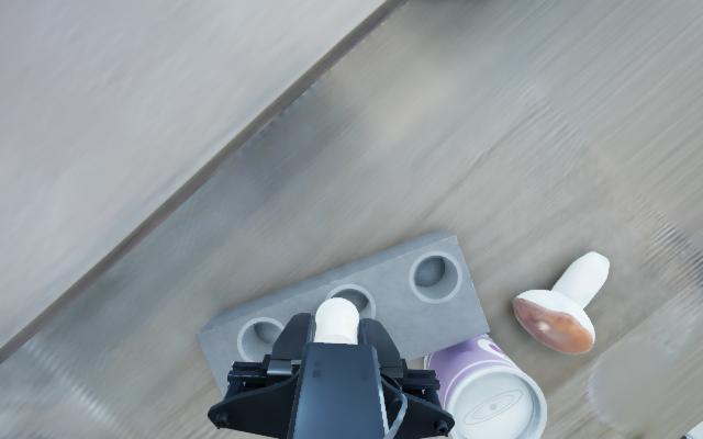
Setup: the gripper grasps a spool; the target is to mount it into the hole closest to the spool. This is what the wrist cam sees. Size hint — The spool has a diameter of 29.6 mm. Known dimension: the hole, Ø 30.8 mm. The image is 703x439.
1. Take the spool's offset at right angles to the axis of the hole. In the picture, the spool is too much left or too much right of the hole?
Too much left
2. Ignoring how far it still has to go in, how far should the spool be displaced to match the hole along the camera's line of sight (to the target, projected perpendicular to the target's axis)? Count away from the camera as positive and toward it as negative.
-5.2 mm
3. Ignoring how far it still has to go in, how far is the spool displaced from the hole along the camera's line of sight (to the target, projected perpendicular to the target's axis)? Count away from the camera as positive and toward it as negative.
+5.2 mm
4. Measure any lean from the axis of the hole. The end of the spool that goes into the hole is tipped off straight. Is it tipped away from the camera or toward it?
toward
